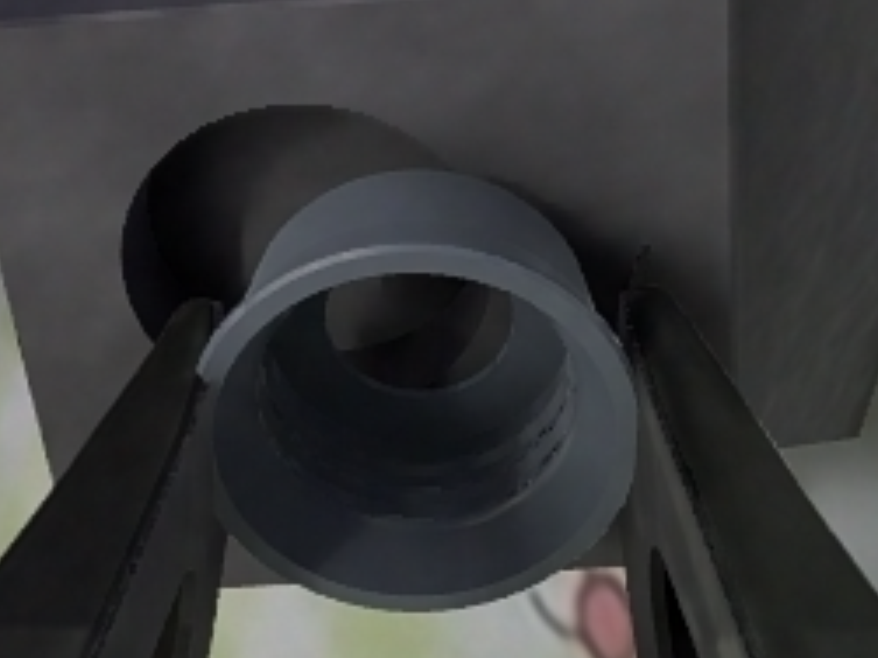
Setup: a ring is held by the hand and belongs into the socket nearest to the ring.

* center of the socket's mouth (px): (306, 269)
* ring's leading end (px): (419, 311)
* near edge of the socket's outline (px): (324, 105)
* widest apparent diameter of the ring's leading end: 336 px
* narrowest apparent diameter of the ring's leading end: 280 px
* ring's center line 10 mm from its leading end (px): (416, 393)
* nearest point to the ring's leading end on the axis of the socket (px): (304, 278)
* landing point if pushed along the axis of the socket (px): (420, 302)
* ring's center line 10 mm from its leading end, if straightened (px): (415, 393)
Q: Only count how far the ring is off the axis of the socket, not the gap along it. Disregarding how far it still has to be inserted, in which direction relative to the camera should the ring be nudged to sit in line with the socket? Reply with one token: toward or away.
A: toward
